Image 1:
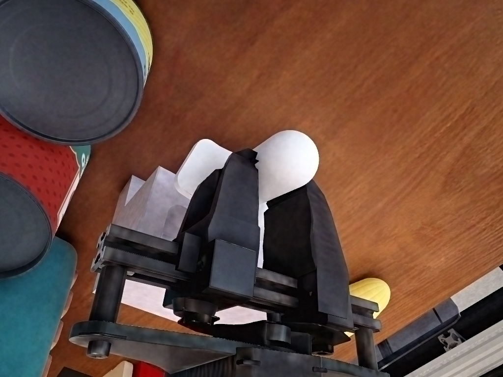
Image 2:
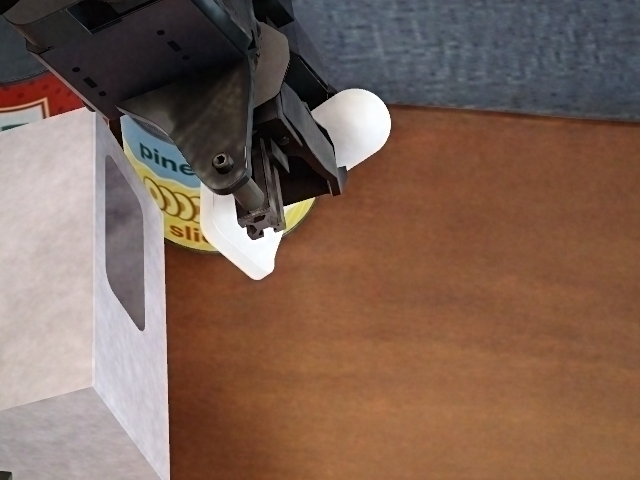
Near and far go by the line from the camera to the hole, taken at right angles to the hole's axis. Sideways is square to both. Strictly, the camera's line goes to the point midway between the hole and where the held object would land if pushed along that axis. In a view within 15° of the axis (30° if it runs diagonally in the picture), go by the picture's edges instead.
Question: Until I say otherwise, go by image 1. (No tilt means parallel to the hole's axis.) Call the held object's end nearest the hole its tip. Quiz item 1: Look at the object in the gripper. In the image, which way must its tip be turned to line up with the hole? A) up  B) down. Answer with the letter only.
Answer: B
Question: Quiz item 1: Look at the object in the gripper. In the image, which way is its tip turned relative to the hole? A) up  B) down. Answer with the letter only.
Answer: A
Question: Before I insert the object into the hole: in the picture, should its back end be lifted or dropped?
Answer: Lifted
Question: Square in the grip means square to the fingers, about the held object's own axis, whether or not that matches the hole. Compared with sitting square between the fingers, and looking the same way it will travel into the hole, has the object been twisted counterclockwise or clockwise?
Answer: clockwise
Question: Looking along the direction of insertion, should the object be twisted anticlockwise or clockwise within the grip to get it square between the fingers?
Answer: anticlockwise
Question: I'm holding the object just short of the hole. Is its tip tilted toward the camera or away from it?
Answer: Away from the camera.
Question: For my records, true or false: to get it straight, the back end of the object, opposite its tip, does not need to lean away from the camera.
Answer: False
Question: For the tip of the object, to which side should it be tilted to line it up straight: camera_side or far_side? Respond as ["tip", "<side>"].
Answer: ["tip", "camera_side"]
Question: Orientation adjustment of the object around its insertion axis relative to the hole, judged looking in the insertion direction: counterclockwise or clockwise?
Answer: counterclockwise
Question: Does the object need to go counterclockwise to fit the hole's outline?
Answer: Yes
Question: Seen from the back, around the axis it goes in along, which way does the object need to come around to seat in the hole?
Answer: Counterclockwise
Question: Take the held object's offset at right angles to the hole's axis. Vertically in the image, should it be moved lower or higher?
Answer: Lower
